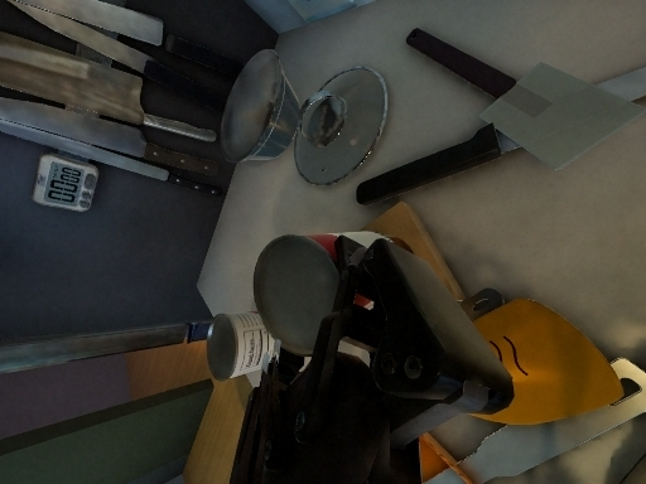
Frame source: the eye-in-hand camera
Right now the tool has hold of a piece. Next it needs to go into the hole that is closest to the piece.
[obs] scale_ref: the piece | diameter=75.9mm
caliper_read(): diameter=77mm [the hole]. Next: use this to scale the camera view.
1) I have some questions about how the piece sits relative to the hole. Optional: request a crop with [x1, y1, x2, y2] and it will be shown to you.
[200, 120, 460, 380]
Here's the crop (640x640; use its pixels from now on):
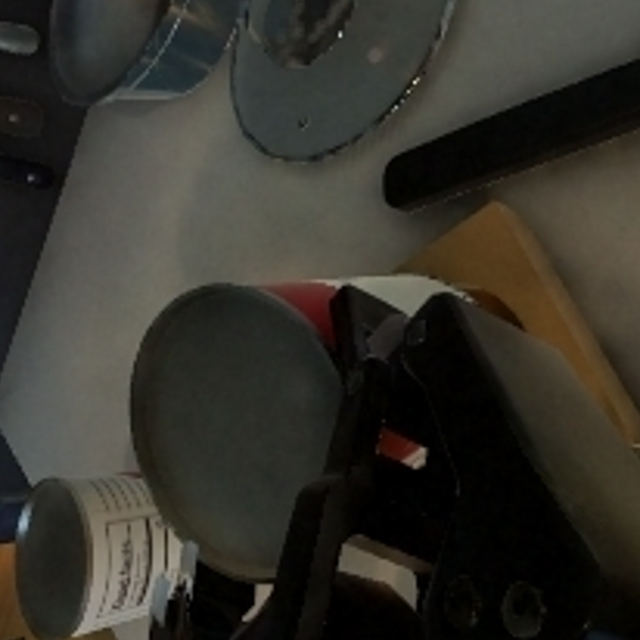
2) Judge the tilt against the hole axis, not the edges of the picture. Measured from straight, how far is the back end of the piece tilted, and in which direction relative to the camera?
7°, toward the camera
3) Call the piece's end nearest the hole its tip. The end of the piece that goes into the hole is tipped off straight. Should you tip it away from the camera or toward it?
toward
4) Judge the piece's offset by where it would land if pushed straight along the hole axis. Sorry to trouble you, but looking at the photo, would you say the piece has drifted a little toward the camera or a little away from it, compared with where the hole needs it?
away
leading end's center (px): (410, 365)
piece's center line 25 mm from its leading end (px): (382, 375)
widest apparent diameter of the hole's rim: 186 px
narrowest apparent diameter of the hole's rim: 168 px
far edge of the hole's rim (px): (368, 366)
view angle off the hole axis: 28°
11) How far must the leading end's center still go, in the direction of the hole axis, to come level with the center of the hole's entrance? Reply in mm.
Hard to tell at this size: roughly 0 to 24 mm. A closer look would help.
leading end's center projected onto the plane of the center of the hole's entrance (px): (427, 366)
